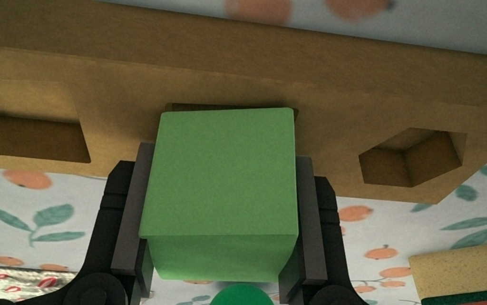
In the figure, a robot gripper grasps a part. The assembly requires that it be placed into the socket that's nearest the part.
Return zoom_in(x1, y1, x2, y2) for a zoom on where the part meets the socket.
zoom_in(80, 5, 380, 305)
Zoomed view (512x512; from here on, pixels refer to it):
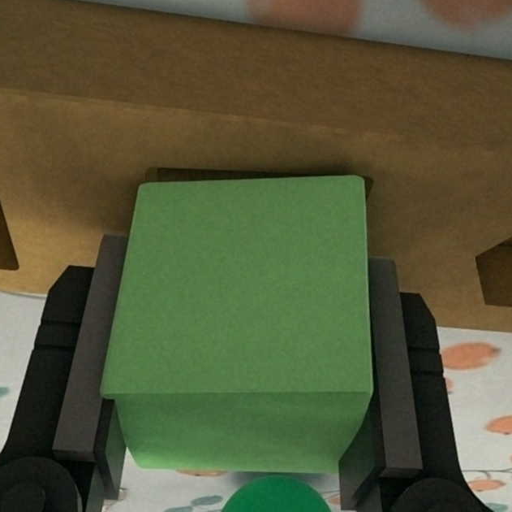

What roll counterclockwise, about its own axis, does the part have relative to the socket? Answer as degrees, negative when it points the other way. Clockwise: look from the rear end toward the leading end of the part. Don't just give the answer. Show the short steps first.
Across its leading end, its midline runs from (150, 234) to (350, 239)
Matched to the socket, that would run from (149, 227) to (348, 247)
So it's rolled about 7° counterclockwise
=> 7

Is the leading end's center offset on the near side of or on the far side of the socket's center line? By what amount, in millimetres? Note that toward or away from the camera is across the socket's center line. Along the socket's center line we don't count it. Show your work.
Leading end at (251, 237), socket at (249, 235)
Gap along the axis ≈ 1.7 mm
Pushed straight in, it lands at (251, 230)
Its miss has a component of 5.6 px to the near side
Scale that way ≈ 3.21 px/mm
Offset = 5.6 / 3.21 = 1.7 mm
=> Near side, 1.7 mm

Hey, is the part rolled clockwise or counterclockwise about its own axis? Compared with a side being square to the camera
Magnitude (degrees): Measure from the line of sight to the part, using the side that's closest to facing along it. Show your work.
Across its leading end, its midline runs from (150, 234) to (350, 239)
Square to the camera, that would run from (150, 232) to (350, 241)
So it's rolled about 2° counterclockwise
=> Counterclockwise, 2 degrees

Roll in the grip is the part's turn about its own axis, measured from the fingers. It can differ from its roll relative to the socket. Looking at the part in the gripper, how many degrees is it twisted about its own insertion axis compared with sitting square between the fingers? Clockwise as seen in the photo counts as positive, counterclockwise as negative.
-6°

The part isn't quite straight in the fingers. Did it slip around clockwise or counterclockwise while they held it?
It slipped around counterclockwise, 6 degrees.

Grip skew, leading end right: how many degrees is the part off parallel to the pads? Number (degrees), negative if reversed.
0

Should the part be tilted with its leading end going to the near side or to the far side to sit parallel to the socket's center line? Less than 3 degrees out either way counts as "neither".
neither

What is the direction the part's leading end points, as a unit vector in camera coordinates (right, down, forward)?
[0.01, -0.82, 0.58]

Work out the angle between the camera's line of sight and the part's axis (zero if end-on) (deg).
53 degrees

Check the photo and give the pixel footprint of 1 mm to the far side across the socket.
3.2

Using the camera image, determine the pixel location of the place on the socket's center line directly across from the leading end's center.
(249, 242)
